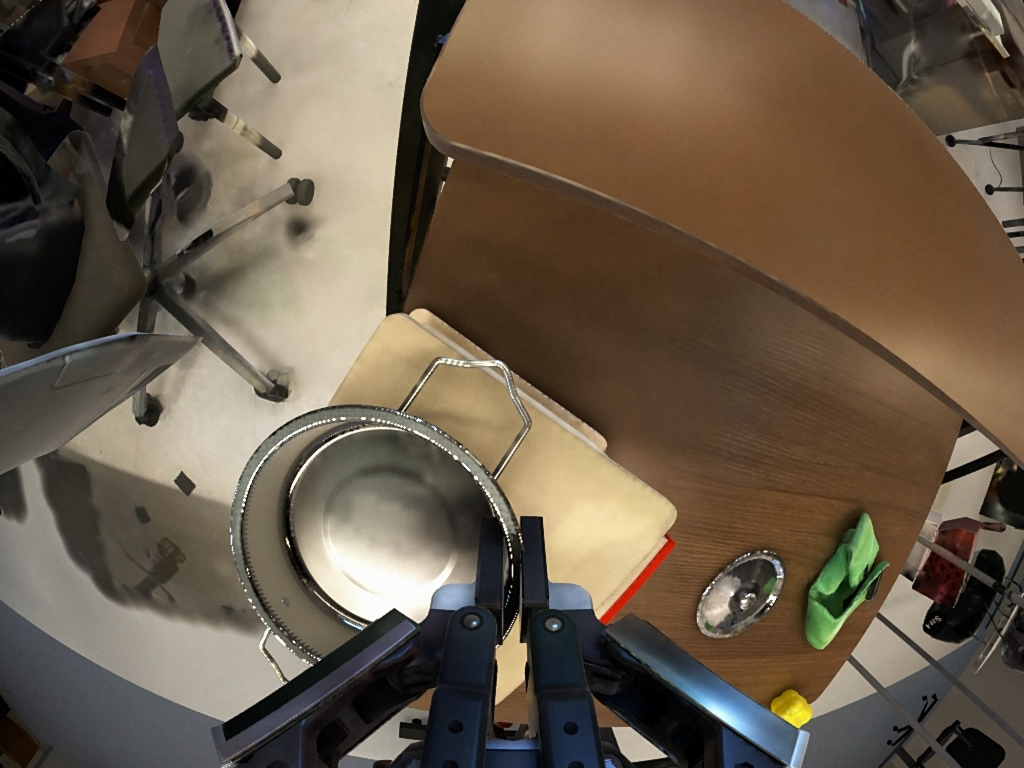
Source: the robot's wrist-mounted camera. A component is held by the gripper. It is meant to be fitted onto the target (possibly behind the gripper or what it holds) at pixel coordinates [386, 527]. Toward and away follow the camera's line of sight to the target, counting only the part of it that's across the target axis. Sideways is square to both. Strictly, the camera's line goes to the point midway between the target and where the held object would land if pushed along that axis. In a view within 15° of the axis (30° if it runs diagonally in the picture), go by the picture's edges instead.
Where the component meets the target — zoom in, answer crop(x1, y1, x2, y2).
crop(40, 138, 670, 768)
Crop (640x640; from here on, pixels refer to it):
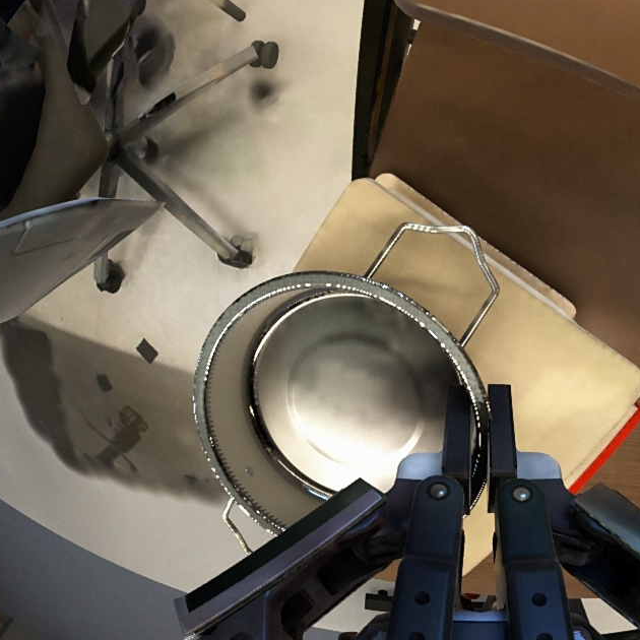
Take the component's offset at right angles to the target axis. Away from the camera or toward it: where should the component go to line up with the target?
Away from it
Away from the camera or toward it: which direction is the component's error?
Toward the camera.
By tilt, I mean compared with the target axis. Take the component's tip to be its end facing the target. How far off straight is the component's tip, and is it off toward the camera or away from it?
9°, away from the camera
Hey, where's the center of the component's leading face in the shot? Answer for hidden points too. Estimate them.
[354, 403]
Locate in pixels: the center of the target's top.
[352, 396]
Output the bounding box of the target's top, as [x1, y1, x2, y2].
[195, 168, 559, 544]
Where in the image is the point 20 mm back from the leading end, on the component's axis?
[338, 422]
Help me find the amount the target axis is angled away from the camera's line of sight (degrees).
31
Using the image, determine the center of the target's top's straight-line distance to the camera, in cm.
18.4 cm
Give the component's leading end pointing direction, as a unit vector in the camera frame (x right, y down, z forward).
[-0.01, 0.01, 1.00]
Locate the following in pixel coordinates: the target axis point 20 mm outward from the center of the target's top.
[344, 422]
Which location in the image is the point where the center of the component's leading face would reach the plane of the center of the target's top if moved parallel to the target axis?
[359, 386]
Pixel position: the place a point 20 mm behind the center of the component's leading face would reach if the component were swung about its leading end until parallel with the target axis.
[345, 432]
